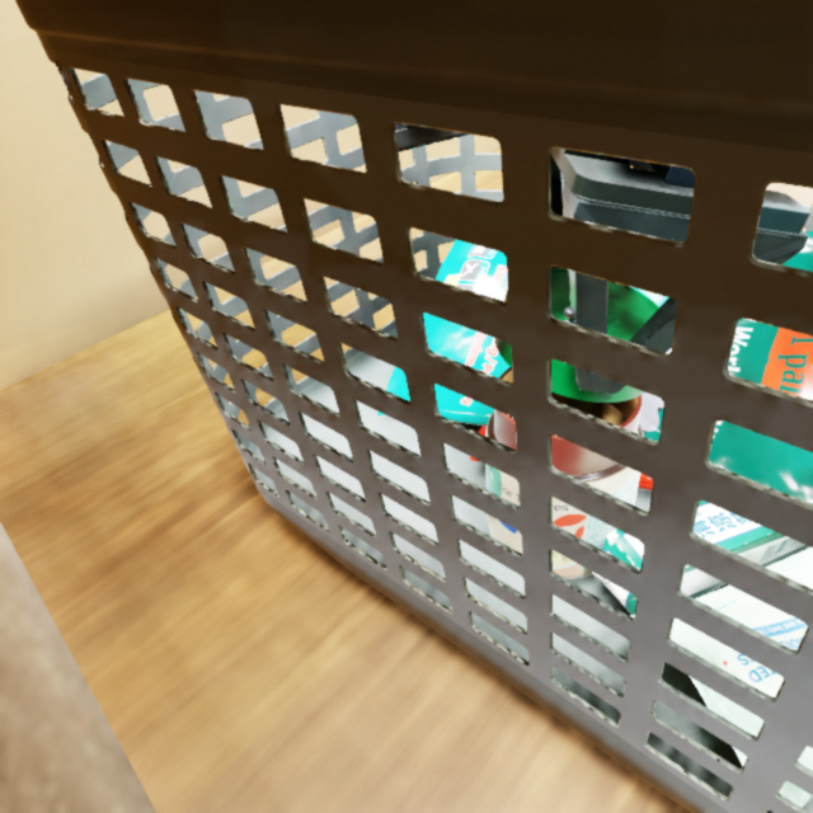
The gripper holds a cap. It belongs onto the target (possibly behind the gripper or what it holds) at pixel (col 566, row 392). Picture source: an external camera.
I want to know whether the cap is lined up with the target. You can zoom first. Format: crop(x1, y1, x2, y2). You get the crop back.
crop(430, 270, 690, 530)
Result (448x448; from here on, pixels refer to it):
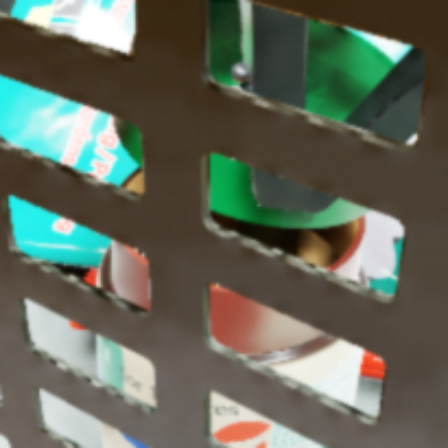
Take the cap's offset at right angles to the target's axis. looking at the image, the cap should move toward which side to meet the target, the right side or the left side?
the left side
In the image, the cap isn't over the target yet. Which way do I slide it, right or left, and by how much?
Left, 2 mm
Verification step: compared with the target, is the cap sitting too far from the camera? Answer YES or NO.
YES
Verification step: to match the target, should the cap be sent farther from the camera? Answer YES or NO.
NO
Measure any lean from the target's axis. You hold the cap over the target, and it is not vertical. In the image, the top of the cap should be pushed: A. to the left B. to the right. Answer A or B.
A
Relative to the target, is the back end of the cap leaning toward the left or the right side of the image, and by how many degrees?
Toward the right side, 13 degrees
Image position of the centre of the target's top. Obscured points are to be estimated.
(235, 211)
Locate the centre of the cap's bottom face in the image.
(248, 139)
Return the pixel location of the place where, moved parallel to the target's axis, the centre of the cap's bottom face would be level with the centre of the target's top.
(245, 178)
